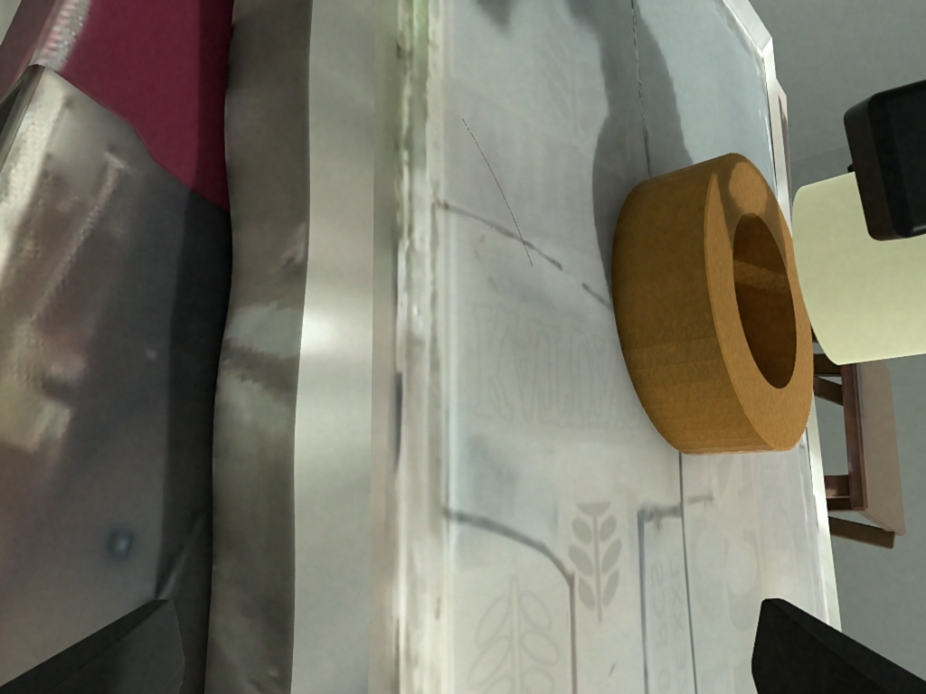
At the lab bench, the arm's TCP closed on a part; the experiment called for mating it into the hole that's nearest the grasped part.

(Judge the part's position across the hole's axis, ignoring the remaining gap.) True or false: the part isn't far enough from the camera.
False
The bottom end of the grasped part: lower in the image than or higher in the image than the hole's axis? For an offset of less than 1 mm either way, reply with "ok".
higher
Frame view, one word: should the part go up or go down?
down
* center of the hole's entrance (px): (767, 299)
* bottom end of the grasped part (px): (822, 275)
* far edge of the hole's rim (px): (791, 294)
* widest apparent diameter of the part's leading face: 181 px
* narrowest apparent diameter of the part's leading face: 45 px
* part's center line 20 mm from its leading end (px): (870, 265)
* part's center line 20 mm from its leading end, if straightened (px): (870, 266)
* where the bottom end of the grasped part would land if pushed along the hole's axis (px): (768, 285)
